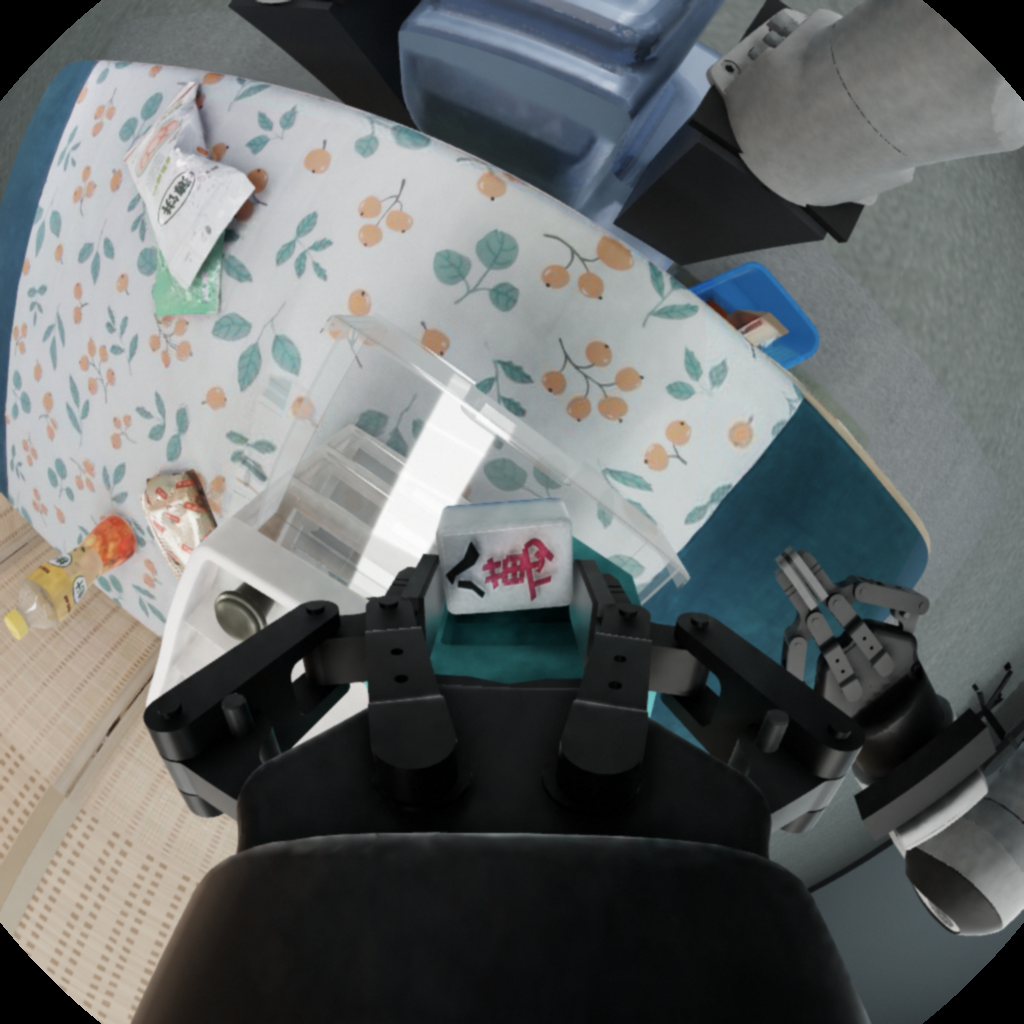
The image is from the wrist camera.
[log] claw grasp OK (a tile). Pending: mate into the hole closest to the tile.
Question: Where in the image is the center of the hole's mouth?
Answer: (511, 621)
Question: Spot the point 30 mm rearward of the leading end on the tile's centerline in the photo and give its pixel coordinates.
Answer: (503, 520)
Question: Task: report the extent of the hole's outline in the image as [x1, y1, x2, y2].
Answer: [439, 598, 580, 644]
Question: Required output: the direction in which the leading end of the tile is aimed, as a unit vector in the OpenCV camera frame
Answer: [0.07, 0.92, 0.37]
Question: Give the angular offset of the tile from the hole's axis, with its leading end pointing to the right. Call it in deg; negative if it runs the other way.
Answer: 1
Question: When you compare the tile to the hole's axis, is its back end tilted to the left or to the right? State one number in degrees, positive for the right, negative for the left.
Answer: -1
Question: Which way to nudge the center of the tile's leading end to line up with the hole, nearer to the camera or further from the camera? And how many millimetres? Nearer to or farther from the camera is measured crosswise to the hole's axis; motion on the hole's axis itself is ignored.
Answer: Nearer, 5 mm
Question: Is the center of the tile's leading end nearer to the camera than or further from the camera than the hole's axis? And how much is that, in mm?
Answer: Further, 5 mm
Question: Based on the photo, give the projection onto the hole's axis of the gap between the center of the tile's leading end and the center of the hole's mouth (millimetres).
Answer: 8 mm
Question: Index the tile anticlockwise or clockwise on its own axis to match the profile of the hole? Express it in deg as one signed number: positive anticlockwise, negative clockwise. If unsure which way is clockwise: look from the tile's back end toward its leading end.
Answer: -5
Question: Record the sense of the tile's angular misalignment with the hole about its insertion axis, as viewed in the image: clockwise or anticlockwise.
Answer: anticlockwise
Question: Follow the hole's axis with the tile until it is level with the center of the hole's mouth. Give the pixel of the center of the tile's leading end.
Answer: (510, 613)
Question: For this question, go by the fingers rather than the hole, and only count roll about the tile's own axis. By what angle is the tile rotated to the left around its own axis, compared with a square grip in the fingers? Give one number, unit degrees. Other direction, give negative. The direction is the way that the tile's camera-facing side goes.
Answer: -2
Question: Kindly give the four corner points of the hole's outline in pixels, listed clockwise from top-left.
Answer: (451, 599), (575, 598), (580, 644), (439, 644)
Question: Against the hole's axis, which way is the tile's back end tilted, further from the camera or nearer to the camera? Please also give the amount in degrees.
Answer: Further, 4 degrees
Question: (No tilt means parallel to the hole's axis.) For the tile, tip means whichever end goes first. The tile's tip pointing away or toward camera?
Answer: toward
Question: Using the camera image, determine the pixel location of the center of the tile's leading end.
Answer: (509, 596)
